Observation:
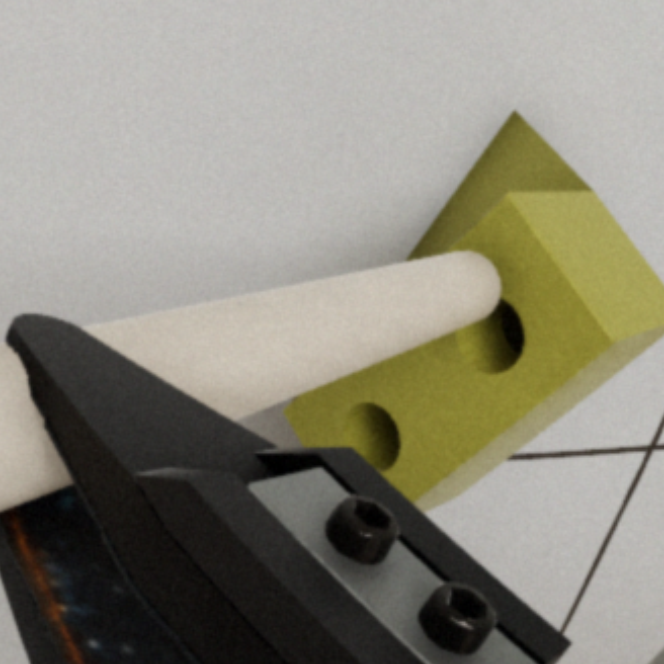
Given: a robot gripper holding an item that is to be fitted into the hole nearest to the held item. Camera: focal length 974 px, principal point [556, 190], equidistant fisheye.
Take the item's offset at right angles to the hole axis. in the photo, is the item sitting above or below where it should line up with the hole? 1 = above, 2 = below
1

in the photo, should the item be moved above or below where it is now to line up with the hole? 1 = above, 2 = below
2

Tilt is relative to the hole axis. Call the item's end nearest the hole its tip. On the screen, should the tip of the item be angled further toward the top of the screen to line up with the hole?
No

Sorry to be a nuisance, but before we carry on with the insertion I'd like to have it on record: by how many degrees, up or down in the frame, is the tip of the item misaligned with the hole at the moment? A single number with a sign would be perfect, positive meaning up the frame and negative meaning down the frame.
+4°

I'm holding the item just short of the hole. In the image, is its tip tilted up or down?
Up

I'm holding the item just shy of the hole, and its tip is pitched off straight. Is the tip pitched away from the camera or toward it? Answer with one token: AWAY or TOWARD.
AWAY

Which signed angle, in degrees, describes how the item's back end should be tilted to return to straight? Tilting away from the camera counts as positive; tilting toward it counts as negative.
+12°

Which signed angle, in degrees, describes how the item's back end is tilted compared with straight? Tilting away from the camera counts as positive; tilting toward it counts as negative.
-12°
